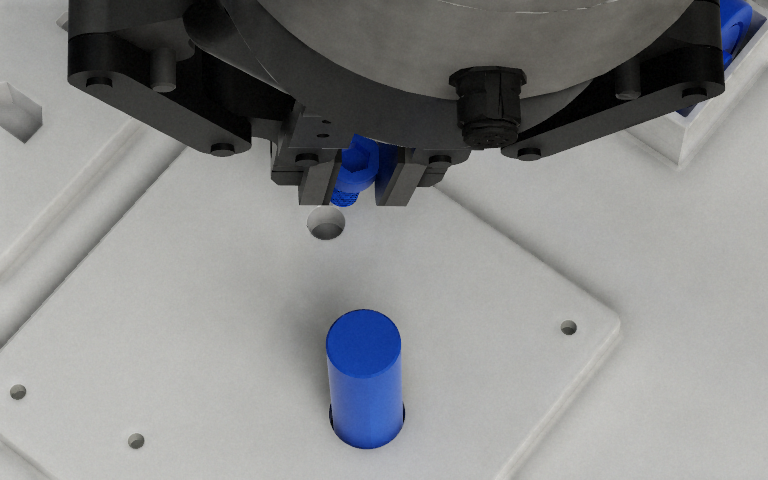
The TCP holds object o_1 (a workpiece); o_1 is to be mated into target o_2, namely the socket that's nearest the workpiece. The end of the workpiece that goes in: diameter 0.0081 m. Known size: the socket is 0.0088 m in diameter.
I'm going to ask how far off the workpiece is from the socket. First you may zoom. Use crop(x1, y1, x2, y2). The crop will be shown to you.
crop(260, 100, 420, 260)
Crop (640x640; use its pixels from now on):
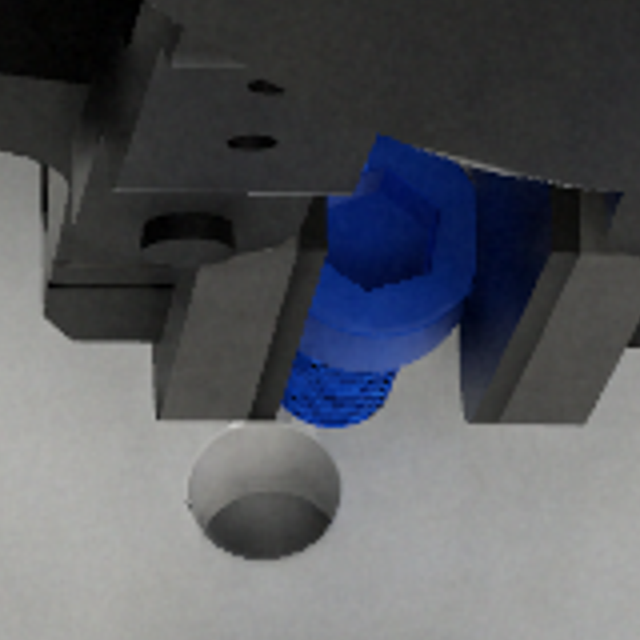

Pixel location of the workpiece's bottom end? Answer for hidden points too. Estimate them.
(327, 364)

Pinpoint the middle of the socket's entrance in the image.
(264, 489)

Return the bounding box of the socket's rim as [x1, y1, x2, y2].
[189, 422, 338, 557]

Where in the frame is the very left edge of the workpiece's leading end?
(258, 367)

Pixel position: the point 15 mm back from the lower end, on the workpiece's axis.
(353, 293)

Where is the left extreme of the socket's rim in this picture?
(188, 495)

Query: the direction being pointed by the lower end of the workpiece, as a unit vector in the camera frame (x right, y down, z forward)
[-0.12, 0.25, 0.96]

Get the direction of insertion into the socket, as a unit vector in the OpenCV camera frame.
[0.01, 0.43, 0.90]

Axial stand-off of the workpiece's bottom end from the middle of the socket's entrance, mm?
2.5 mm

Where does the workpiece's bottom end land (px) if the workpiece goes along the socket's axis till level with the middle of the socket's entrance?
(328, 383)

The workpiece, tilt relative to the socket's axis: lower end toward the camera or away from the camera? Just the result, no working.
Away

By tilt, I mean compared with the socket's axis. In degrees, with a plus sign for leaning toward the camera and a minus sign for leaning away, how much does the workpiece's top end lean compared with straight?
+11°

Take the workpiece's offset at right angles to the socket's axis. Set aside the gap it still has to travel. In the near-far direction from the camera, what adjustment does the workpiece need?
Move it nearer the camera.

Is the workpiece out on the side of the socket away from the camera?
Yes
